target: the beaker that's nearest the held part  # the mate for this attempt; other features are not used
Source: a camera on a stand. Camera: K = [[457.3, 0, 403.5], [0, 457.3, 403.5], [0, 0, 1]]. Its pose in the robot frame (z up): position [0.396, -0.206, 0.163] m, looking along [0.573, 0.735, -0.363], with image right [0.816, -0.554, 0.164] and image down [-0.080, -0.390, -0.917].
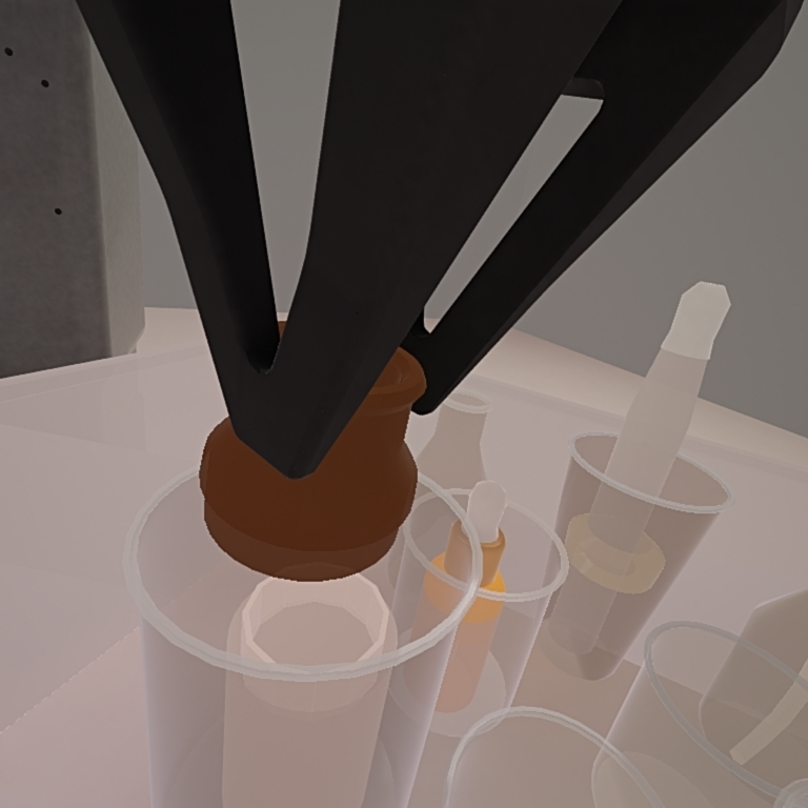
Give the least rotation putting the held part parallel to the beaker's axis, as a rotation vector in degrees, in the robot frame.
[-6, -1, 0]

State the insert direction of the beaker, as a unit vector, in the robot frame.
[0.00, 0.00, -1.00]

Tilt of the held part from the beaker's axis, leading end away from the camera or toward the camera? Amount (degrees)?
away, 4°

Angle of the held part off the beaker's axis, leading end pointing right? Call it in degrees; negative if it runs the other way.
-4

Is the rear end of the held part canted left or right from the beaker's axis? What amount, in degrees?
right, 4°

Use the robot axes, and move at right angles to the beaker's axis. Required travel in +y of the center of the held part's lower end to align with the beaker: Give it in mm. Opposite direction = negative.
+1

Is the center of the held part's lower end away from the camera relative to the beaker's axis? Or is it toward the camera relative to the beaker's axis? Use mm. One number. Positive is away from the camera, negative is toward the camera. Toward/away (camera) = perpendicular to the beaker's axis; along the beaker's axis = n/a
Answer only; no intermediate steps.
-3

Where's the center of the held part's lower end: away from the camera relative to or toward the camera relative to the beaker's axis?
toward

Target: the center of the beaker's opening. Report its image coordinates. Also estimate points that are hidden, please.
(318, 520)

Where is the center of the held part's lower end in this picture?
(306, 506)

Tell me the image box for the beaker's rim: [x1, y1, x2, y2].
[135, 445, 474, 663]

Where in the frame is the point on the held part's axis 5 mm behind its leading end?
(310, 486)

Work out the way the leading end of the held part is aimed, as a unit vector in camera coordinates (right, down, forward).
[-0.24, 0.88, 0.42]

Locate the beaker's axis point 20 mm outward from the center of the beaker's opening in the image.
(328, 437)

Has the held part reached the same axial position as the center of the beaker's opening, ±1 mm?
no

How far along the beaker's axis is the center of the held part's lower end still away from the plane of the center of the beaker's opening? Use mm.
6 mm
